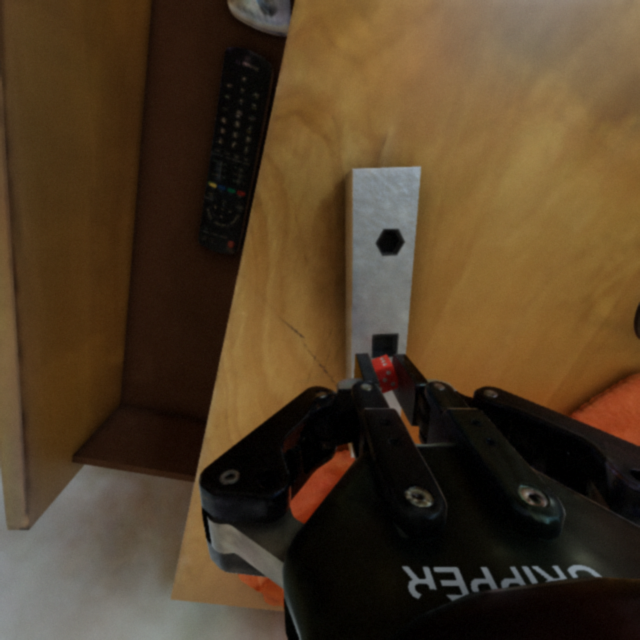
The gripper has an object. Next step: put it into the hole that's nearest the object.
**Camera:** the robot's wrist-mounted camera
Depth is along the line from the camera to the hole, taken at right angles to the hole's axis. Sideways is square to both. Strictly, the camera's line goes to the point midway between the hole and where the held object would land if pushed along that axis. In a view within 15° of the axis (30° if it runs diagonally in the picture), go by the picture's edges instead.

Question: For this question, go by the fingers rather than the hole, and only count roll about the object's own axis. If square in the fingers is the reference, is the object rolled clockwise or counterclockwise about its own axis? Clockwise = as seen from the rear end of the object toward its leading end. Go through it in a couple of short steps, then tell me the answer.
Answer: Across its leading end, its midline runs from (367, 373) to (390, 364)
Square in the fingers, that would run from (366, 368) to (391, 368)
So it's rolled about 23° counterclockwise
So: counterclockwise

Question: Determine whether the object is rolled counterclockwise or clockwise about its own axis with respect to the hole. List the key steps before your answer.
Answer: Across its leading end, its midline runs from (367, 373) to (390, 364)
Matched to the hole, that would run from (366, 369) to (391, 368)
So it's rolled about 21° counterclockwise
So: counterclockwise

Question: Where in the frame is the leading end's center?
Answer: (379, 368)

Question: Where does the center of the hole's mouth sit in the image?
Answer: (385, 345)

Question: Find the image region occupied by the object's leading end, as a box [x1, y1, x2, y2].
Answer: [363, 353, 394, 383]

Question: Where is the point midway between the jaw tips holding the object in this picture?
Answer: (379, 370)

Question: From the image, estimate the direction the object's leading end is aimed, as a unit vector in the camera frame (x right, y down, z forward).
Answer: [0.00, -0.29, 0.96]

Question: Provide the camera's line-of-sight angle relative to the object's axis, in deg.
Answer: 29

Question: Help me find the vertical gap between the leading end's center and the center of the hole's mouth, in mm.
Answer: 20.2

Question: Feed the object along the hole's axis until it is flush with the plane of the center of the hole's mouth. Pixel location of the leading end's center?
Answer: (371, 352)

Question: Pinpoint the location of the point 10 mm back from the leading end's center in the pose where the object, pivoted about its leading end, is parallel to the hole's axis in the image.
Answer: (383, 378)
